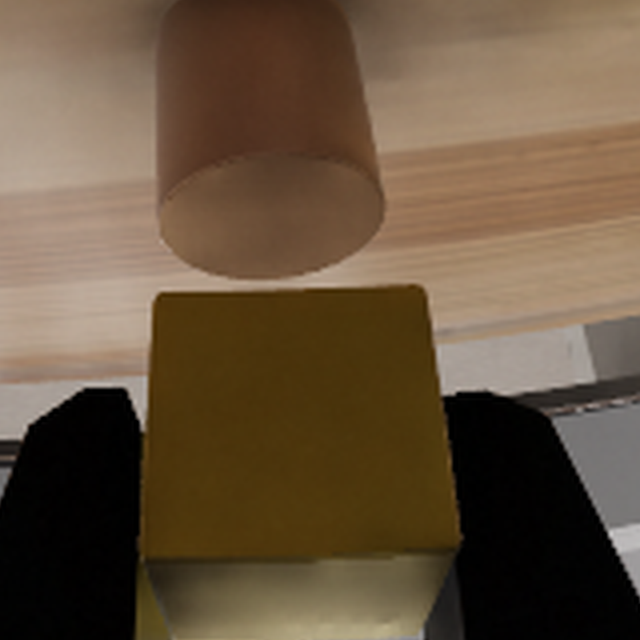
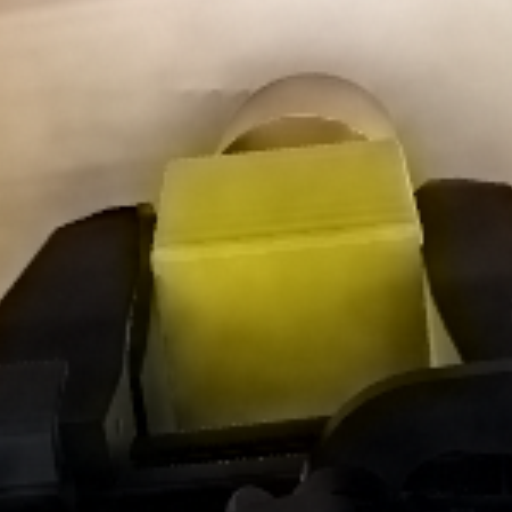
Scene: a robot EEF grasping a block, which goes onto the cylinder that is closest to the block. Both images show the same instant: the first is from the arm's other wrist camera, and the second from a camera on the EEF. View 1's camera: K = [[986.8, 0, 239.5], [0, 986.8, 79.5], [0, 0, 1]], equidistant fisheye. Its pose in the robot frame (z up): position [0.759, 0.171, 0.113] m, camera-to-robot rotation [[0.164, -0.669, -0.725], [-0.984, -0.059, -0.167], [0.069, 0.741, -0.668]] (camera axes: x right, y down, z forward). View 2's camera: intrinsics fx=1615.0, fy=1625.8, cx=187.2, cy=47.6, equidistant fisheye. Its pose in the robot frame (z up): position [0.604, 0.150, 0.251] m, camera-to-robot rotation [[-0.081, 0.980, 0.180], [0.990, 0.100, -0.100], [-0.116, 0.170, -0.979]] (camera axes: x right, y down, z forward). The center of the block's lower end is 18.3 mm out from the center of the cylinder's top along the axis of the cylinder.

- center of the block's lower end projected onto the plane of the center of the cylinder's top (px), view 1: (274, 224)

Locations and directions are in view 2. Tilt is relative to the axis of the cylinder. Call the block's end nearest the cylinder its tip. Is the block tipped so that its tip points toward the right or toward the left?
Its tip points toward the left.

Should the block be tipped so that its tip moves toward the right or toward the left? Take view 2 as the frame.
Its tip should move toward the right.

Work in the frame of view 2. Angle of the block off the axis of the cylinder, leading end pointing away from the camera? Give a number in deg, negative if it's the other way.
-5

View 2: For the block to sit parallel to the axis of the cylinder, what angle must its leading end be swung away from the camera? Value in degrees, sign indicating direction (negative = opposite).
5
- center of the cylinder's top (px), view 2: (303, 220)
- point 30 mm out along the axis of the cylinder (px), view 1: (297, 458)

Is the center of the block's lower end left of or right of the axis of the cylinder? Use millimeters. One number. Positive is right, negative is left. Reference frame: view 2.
-0.2

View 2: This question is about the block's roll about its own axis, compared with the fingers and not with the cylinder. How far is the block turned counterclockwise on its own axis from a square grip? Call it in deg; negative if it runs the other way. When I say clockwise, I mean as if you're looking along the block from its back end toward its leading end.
-1
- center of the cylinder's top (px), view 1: (273, 224)
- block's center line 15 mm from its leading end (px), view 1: (294, 482)
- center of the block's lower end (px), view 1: (289, 360)
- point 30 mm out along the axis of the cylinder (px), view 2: (290, 293)
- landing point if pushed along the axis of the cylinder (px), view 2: (301, 220)
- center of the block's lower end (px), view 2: (294, 262)

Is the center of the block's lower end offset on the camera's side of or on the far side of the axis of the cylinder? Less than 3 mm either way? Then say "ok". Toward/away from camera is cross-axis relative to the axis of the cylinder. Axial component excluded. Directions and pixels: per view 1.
ok
